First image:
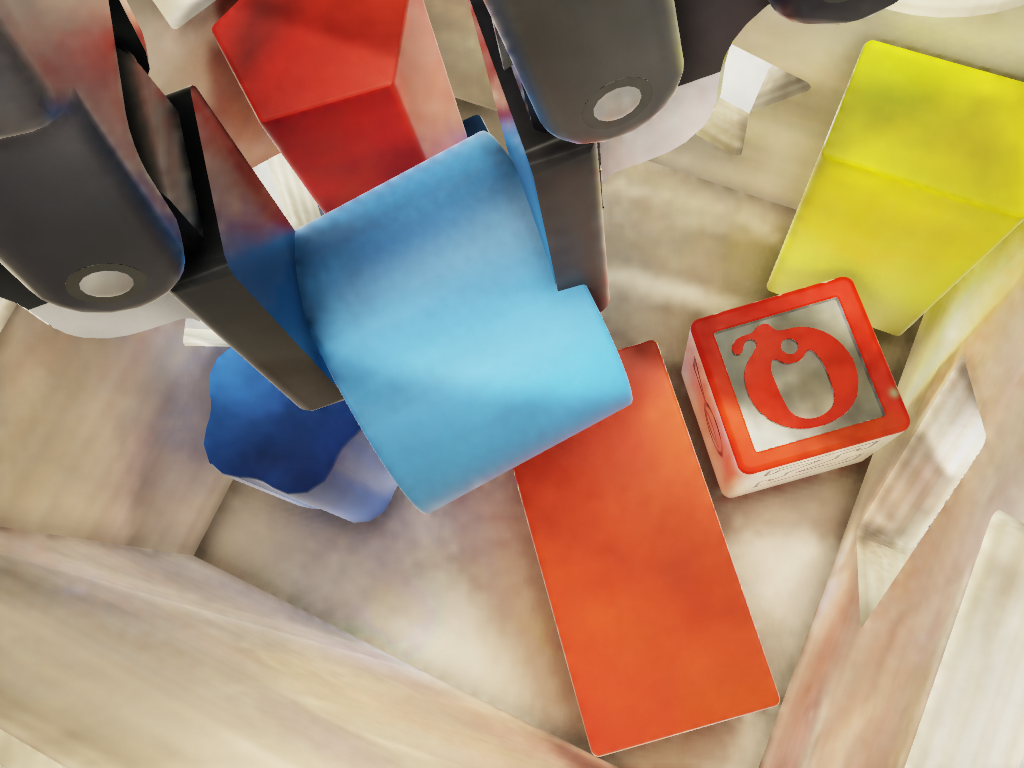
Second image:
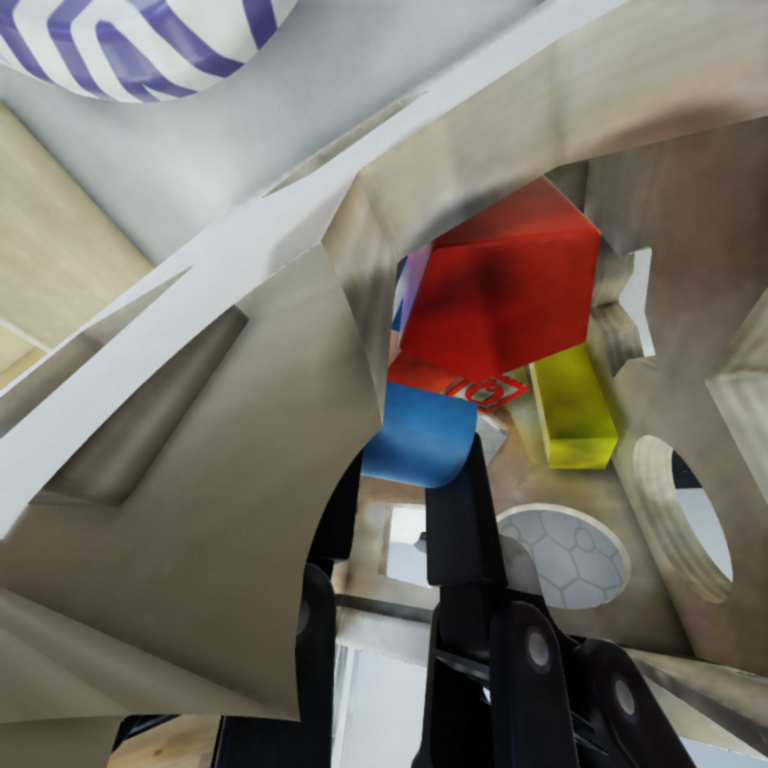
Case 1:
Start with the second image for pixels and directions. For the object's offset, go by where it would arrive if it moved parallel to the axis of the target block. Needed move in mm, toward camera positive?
-33 mm
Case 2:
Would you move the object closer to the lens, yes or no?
No
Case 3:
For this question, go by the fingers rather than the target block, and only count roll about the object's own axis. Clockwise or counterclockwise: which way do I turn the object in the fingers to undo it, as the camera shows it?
clockwise
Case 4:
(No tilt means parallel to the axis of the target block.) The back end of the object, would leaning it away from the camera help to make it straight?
No
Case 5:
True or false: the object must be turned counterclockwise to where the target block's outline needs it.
False
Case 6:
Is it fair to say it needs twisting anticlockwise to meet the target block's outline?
No
